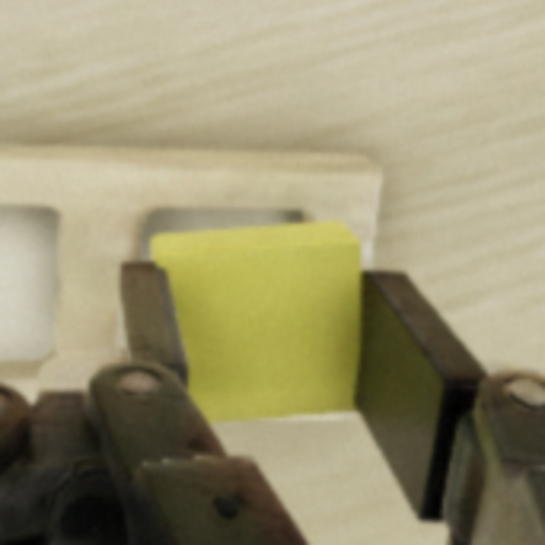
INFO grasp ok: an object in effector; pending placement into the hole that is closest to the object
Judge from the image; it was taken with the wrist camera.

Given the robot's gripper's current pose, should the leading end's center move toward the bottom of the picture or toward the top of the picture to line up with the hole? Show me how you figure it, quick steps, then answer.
Leading end at (248, 309), hole at (225, 295)
Gap along the axis ≈ 32.5 mm
Pushed straight in, it lands at (204, 252)
Its miss has a component of 43.2 px toward the top of the picture
Scale that way ≈ 4.81 px/mm
Offset = 43.2 / 4.81 = 9.0 mm
Answer: down
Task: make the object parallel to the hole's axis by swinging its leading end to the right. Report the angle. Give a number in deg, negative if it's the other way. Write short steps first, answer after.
Leading end at (248, 309)
10 mm back along its center line: (261, 333)
If it were straight, that would be at (265, 331)
The difference has a component of 4.6 px to the left
At about 6.21 px/mm, that's 4.6 / 6.21 = 0.7 mm
Its back end leans asin(0.7 / 10) = 4° that way, so its leading end points to the right
Answer: -4
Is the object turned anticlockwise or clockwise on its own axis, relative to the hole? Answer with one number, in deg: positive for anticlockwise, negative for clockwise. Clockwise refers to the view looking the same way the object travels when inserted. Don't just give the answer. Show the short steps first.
Across its leading end, its midline runs from (154, 317) to (343, 302)
Matched to the hole, that would run from (154, 306) to (342, 313)
So it's rolled about 7° anticlockwise
Answer: 7
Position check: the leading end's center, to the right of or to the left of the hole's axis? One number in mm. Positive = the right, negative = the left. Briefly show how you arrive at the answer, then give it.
Leading end at (248, 309), hole at (225, 295)
Gap along the axis ≈ 32.5 mm
Pushed straight in, it lands at (204, 252)
Its miss has a component of 21.7 px to the left
Scale that way ≈ 4.95 px/mm
Offset = 21.7 / 4.95 = 4.4 mm
Answer: -4.4
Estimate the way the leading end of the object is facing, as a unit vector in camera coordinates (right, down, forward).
[-0.03, -0.25, 0.97]
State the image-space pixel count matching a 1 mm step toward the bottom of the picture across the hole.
4.8
